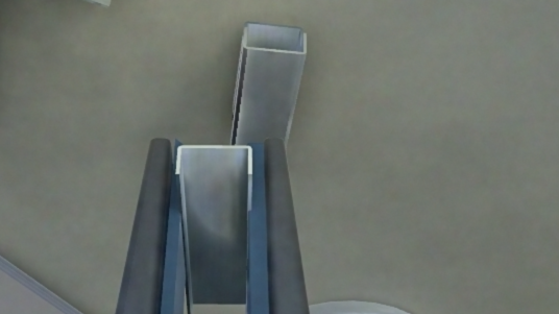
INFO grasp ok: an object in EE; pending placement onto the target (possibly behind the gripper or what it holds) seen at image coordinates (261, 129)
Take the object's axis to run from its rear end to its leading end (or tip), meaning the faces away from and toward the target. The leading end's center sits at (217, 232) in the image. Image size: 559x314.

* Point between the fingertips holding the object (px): (218, 176)
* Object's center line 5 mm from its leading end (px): (216, 254)
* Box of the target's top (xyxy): [224, 47, 307, 194]
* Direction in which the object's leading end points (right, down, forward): [0.00, -0.67, 0.74]
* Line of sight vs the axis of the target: 51 degrees
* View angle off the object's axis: 55 degrees
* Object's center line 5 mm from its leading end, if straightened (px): (215, 255)
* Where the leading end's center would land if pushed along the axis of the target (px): (226, 122)
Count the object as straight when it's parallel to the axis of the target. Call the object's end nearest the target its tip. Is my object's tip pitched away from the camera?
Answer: Yes.
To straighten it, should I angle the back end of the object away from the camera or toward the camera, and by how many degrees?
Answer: Away from the camera, 4 degrees
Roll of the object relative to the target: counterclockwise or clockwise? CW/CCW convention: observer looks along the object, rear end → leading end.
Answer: Counterclockwise
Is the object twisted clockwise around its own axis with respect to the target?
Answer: No
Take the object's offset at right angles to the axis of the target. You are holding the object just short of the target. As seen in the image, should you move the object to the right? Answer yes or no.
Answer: Yes
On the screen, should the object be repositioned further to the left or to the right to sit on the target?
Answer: It should be repositioned further to the right.
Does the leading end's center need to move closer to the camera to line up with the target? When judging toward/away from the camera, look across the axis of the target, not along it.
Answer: No
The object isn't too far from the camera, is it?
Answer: No, it isn't.
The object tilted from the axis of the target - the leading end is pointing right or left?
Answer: Left
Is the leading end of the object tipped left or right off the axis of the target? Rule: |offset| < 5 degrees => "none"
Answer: none
